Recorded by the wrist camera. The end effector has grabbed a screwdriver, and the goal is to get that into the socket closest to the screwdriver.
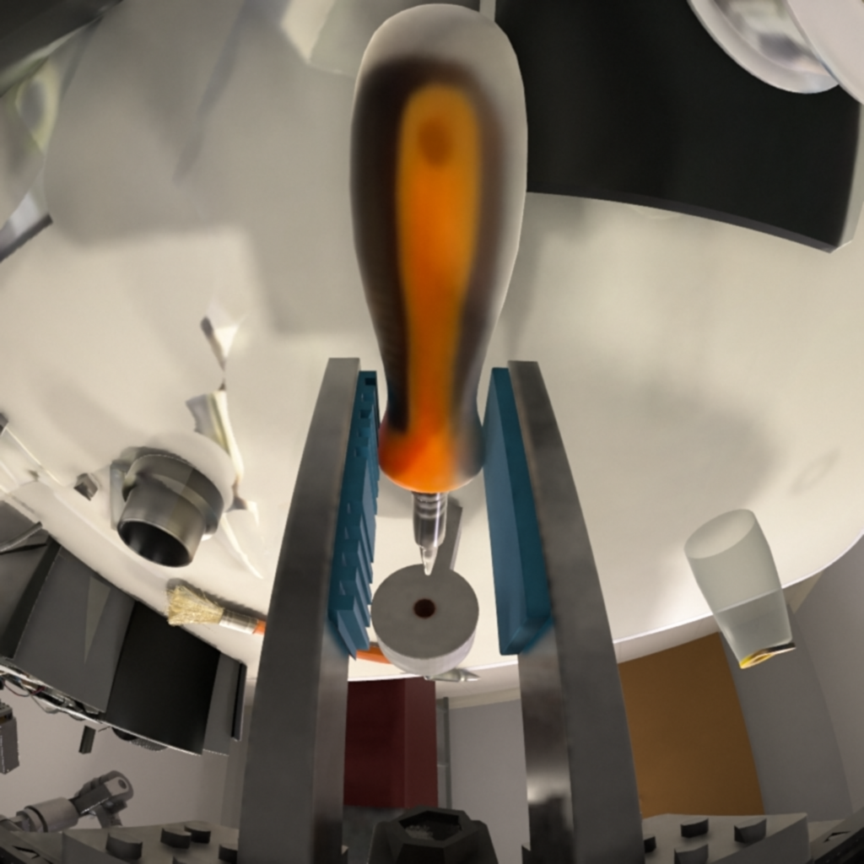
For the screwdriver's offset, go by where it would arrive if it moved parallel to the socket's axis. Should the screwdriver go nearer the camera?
No

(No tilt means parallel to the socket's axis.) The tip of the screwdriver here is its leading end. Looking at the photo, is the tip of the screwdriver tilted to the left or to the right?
To the left.

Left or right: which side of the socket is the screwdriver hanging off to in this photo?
right

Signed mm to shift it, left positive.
2 mm

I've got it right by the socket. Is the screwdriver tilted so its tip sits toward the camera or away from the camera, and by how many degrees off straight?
Tip toward the camera, 3°

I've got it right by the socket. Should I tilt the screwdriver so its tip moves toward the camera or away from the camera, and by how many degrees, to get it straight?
Tip away from the camera, 3°
